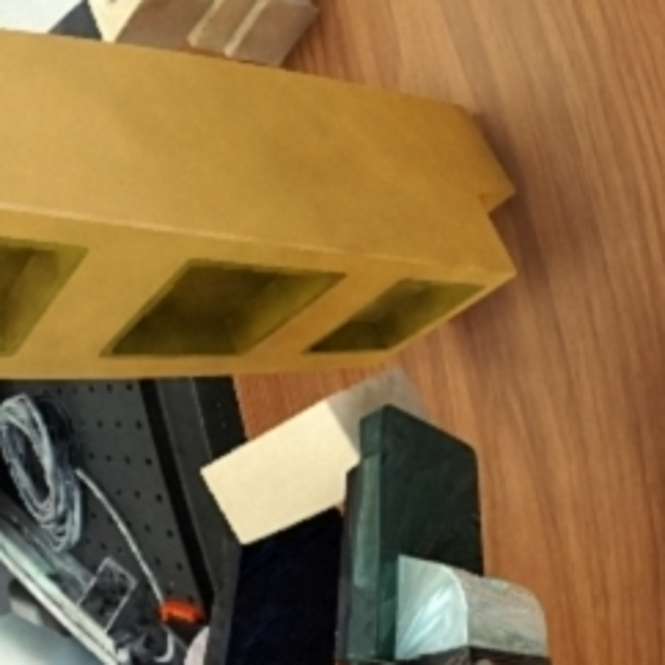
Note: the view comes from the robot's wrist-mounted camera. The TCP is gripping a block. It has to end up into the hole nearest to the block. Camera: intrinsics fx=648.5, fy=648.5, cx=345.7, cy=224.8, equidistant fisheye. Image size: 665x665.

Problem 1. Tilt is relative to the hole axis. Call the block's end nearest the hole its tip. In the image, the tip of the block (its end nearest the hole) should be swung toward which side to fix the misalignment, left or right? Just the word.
right
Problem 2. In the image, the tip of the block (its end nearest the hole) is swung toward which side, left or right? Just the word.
left
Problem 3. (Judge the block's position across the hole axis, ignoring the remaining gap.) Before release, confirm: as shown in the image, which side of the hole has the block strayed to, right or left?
Right
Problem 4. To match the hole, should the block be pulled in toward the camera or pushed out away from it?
Pushed out
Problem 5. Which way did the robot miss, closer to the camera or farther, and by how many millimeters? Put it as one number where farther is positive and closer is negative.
-3.2 mm
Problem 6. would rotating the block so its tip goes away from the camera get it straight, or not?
yes
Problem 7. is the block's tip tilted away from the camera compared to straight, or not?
no
